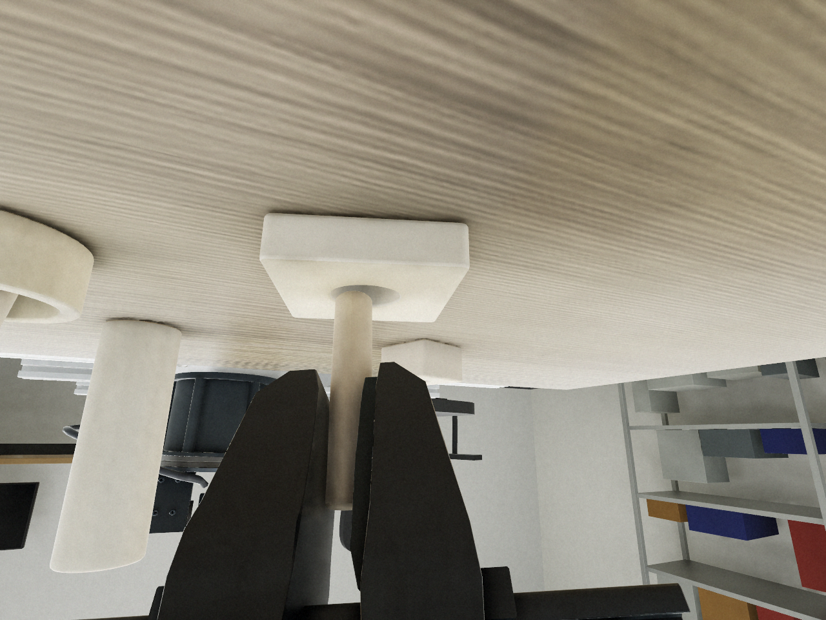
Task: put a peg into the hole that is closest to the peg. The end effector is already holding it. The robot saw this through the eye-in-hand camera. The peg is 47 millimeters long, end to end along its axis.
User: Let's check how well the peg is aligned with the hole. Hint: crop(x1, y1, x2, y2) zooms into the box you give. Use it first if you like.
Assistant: crop(240, 230, 440, 430)
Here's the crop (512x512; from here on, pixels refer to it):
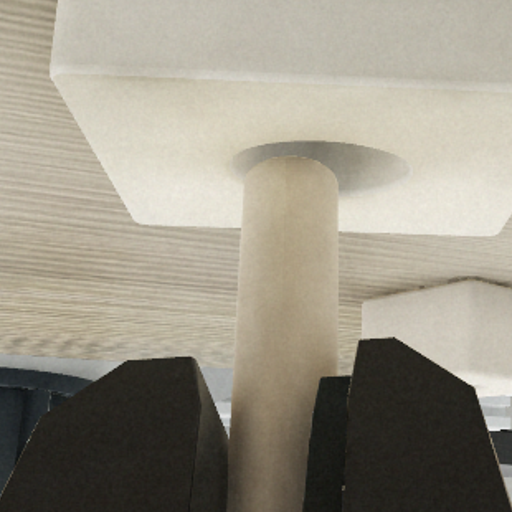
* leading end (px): [291, 179]
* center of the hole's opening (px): [321, 173]
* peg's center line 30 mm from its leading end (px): [282, 486]
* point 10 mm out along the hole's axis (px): [317, 272]
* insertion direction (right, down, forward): [0.01, -0.96, 0.28]
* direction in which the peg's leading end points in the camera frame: [-0.05, -0.84, 0.54]
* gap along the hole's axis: 1.7 mm
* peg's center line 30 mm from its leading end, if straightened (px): [275, 504]
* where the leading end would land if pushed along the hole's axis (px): [292, 162]
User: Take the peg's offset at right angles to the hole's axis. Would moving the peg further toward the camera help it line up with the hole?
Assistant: No
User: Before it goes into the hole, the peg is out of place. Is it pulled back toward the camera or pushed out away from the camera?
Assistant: Pulled back
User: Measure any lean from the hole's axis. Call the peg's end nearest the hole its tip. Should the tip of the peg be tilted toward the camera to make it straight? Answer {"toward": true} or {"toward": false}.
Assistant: {"toward": true}
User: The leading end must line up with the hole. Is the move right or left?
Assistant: right
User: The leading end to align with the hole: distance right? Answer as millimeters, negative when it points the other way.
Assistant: 2.9
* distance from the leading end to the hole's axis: 4.0 mm
